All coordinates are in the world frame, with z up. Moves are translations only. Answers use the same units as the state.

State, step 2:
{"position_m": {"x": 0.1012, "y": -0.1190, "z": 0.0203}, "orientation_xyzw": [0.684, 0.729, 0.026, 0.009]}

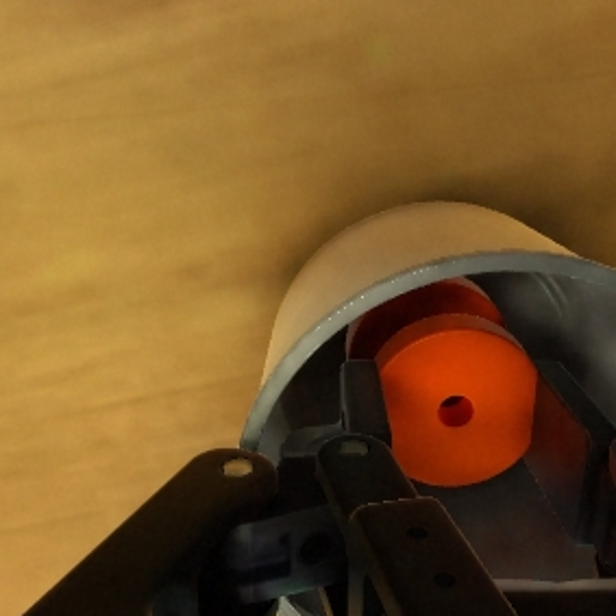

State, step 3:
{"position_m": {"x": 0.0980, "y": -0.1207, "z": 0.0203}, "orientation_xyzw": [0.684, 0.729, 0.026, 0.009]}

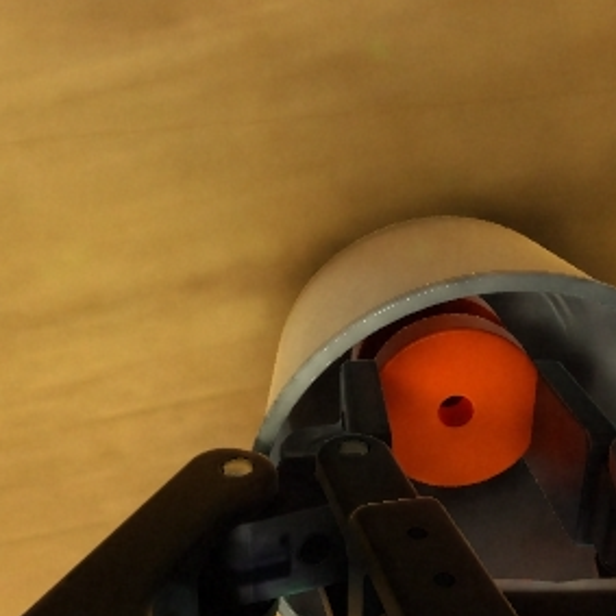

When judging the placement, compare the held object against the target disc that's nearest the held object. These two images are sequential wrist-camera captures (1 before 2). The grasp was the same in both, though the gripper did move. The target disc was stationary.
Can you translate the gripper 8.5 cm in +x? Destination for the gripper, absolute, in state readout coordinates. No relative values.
{"x": 0.1830, "y": -0.1207, "z": 0.0203}
